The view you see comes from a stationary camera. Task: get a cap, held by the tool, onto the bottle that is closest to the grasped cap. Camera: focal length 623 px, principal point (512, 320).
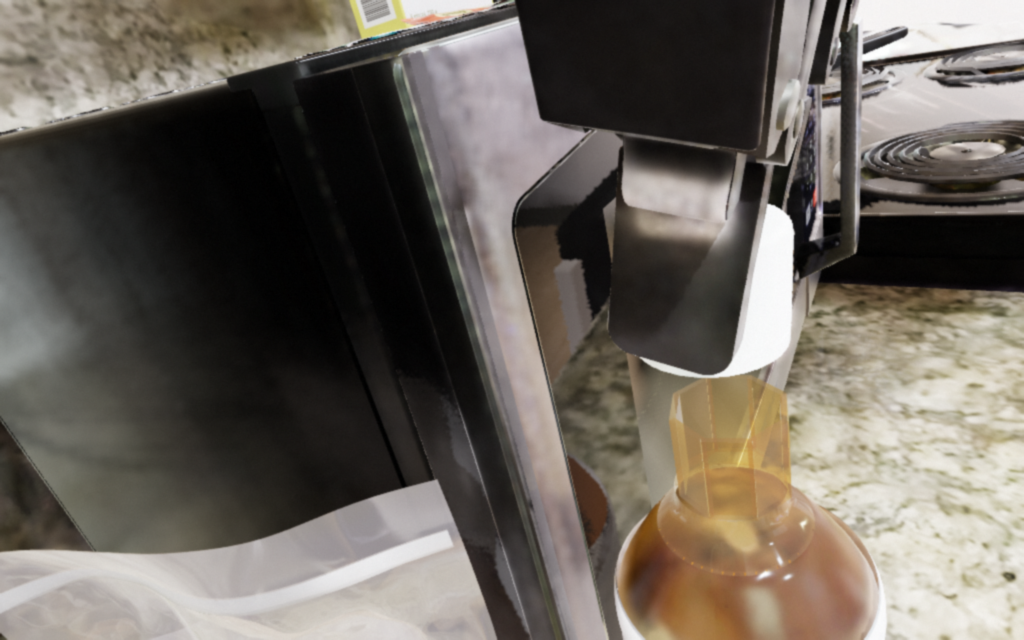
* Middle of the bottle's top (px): (727, 406)
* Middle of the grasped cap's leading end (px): (708, 337)
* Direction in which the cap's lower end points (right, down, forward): [0.21, 0.87, 0.44]
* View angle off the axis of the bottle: 53 degrees
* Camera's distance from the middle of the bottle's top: 14.5 cm
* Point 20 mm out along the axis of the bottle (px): (719, 327)

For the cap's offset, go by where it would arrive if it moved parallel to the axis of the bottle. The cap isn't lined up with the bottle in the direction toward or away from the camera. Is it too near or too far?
Too near

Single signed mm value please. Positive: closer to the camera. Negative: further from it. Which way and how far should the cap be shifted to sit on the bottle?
-1

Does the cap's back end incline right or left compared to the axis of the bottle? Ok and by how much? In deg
1 degree right

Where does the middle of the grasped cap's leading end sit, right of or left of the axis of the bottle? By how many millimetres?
2 mm left

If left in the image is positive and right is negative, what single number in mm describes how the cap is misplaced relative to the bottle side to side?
+2 mm

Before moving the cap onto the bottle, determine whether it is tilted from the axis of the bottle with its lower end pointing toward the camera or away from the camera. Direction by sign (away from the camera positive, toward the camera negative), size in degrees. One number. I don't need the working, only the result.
0
